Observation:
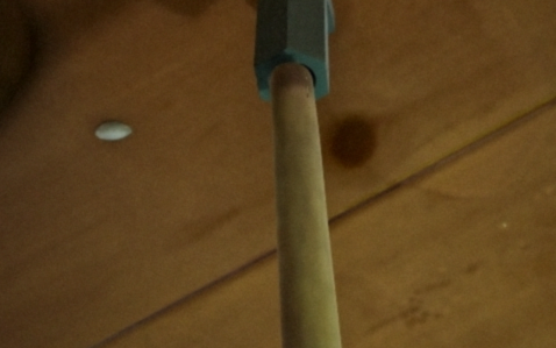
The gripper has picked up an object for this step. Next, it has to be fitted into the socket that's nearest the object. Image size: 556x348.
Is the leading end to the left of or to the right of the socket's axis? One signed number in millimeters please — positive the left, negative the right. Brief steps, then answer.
Leading end at (290, 74), socket at (292, 80)
Gap along the axis ≈ 5.4 mm
Pushed straight in, it lands at (290, 61)
Its miss has a component of 1.6 px to the left
Scale that way ≈ 3.61 px/mm
Offset = 1.6 / 3.61 = 0.4 mm
Answer: 0.4

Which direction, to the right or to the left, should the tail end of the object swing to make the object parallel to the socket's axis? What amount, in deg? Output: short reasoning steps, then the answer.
Leading end at (290, 74)
50 mm back along its center line: (300, 205)
If it were straight, that would be at (287, 212)
The difference has a component of 12.9 px to the right
At about 4.32 px/mm, that's 12.9 / 4.32 = 3.0 mm
Its tail end leans asin(3.0 / 50) = 3° that way, so its leading end points to the left
Answer: 3 degrees left

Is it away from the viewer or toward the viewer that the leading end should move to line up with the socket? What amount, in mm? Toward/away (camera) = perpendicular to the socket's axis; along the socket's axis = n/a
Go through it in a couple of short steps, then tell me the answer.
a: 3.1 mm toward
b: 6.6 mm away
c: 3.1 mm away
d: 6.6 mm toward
Leading end at (290, 74), socket at (292, 80)
Gap along the axis ≈ 5.4 mm
Pushed straight in, it lands at (290, 61)
Its miss has a component of 18.8 px toward the viewer
Scale that way ≈ 2.85 px/mm
Offset = 18.8 / 2.85 = 6.6 mm
Answer: b

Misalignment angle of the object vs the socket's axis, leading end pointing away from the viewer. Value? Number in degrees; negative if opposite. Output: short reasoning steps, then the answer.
If it were straight, the object would be seen about 39° from end-on
It's seen about 36° from end-on
Its tail end leans 39 - 36 = 3° toward the viewer, so its leading end points away from the viewer
Answer: 3
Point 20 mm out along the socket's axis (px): (291, 129)
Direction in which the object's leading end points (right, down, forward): [-0.10, -0.73, 0.67]
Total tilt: 5 degrees
